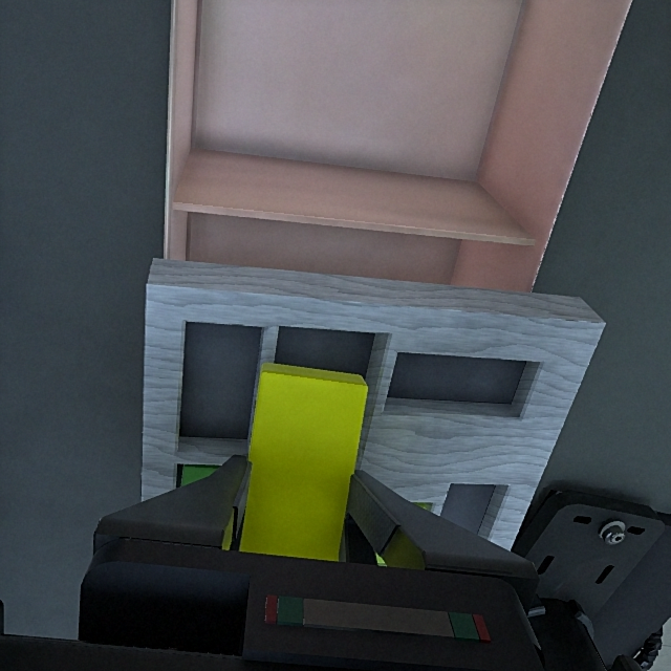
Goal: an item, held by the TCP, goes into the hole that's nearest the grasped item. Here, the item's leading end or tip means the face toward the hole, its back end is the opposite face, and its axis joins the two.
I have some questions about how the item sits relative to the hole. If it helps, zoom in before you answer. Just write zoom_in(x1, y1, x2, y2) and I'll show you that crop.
zoom_in(70, 250, 430, 610)
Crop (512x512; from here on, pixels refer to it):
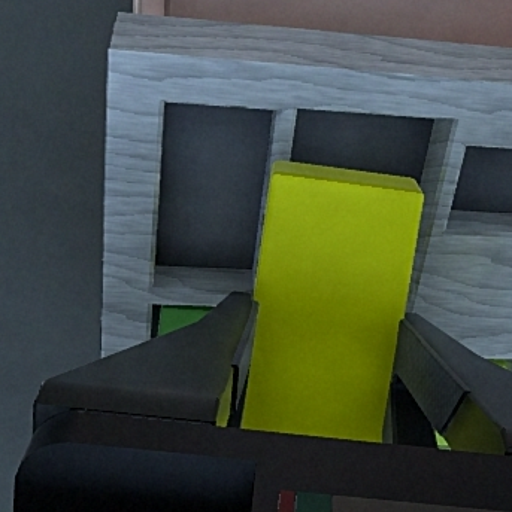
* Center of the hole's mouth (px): [353, 239]
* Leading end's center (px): [323, 308]
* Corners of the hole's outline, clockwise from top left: [295, 107], [457, 119], [402, 348], [262, 345]
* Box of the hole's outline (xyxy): [262, 107, 457, 348]
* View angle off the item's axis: 20°
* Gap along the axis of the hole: 0.0137 m
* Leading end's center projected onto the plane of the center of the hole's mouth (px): [318, 264]
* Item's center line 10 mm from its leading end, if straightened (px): [328, 343]
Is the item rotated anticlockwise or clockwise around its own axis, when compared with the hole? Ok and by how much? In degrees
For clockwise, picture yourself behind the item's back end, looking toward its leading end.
Clockwise, 2°
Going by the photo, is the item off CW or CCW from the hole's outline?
It's off 2° CW.
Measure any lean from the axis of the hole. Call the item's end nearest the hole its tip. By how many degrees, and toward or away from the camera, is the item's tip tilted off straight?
22 degrees, away from the camera.
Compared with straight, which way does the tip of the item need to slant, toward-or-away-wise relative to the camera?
Toward the camera
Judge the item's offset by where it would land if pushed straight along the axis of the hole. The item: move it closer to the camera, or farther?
Closer
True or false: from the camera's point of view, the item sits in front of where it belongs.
False
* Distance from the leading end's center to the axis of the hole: 0.0098 m
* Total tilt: 22°
